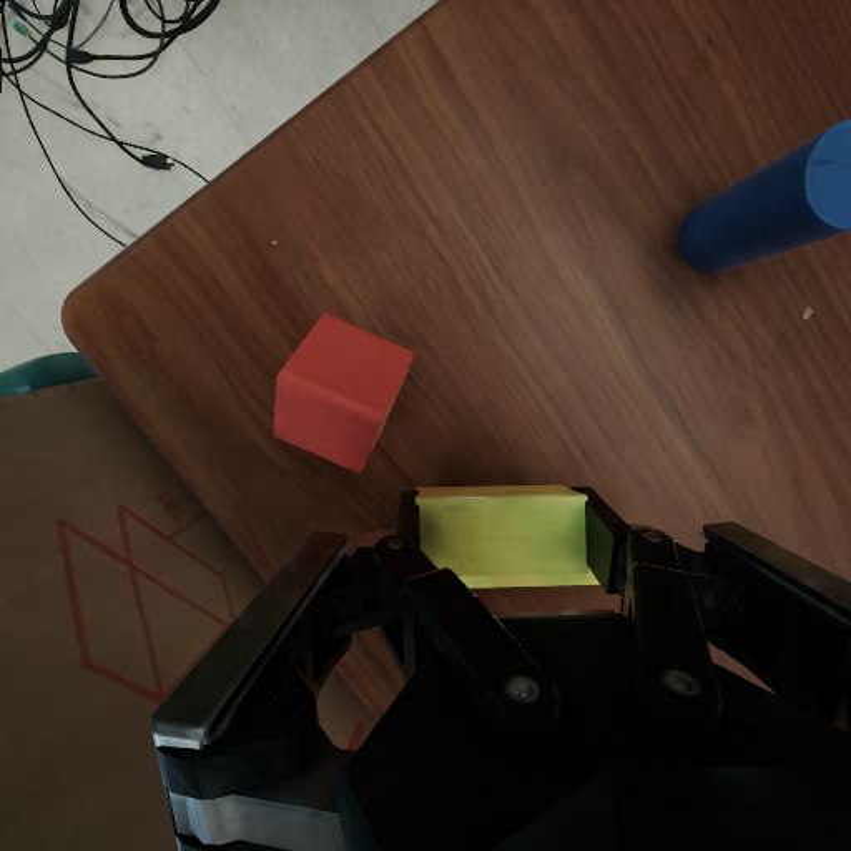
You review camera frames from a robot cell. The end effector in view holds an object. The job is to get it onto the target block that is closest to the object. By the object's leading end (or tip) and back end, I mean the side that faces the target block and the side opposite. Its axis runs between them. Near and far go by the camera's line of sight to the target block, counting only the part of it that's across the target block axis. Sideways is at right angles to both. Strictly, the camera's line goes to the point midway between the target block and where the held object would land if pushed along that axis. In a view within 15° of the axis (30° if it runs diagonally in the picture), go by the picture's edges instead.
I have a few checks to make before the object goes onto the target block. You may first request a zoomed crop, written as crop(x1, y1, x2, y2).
crop(220, 310, 610, 700)
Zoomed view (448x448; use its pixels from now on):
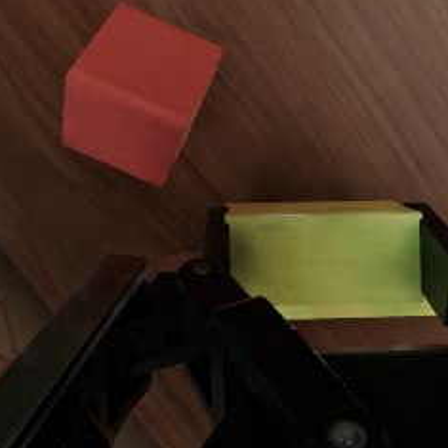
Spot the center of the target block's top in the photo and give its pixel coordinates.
(331, 282)
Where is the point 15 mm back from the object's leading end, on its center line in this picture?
(316, 250)
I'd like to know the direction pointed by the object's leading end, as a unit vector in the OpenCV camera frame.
[-0.02, -0.01, 1.00]
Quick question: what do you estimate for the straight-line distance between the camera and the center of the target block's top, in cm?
19.7 cm
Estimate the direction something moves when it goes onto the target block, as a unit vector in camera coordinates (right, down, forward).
[-0.01, -0.14, 0.99]
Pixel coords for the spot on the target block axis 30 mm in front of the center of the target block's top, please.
(350, 324)
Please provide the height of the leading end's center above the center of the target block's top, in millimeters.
3.6
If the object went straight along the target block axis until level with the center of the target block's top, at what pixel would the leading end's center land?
(307, 236)
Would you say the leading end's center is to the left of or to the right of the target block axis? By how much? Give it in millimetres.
1.3 mm left
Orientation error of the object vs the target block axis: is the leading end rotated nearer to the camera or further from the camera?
further
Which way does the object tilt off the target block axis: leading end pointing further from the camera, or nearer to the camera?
further
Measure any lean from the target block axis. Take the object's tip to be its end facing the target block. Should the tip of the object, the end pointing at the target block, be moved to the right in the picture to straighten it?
Yes
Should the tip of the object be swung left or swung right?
It should be swung right.
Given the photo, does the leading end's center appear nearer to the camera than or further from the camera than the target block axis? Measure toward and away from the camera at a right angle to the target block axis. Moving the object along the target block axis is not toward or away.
nearer
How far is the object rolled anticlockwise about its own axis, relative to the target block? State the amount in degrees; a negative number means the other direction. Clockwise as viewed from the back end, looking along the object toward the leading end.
-1
